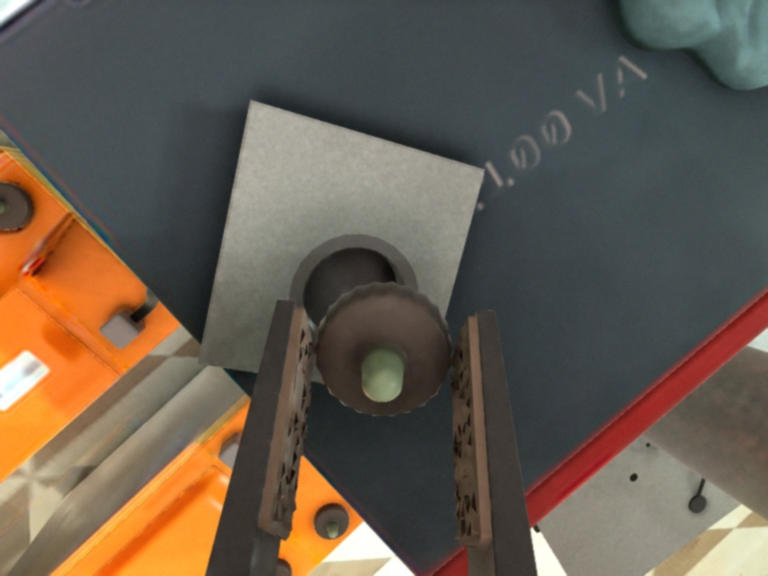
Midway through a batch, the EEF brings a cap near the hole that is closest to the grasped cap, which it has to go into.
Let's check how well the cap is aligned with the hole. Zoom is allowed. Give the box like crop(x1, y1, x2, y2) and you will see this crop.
crop(240, 210, 530, 500)
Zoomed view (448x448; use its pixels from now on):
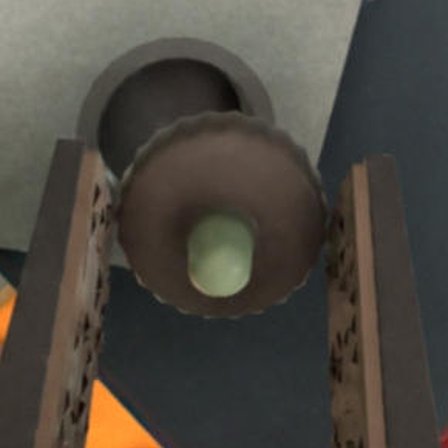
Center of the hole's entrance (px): (178, 138)
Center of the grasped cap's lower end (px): (222, 205)
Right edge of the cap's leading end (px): (324, 208)
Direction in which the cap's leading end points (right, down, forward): [0.02, -0.31, 0.95]
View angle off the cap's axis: 25.0°
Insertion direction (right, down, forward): [-0.20, -0.18, 0.96]
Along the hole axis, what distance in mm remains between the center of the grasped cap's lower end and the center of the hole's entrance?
Unclear from nearly end-on: about 36 to 54 mm. A look from the side would help.
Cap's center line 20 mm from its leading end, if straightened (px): (249, 245)
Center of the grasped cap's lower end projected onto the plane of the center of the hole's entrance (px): (188, 155)
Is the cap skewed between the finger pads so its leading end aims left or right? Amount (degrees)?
0.0°
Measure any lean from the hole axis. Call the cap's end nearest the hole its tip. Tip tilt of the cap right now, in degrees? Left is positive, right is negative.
-12.6°
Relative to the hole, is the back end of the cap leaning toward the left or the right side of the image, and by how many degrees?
Toward the left side, 12.6 degrees
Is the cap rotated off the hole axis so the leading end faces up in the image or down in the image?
Up
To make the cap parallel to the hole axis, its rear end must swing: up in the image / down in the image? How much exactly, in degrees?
Up, 7.6°
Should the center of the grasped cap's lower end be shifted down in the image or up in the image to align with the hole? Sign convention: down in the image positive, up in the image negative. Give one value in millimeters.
-4
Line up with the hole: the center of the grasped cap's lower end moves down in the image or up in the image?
Up
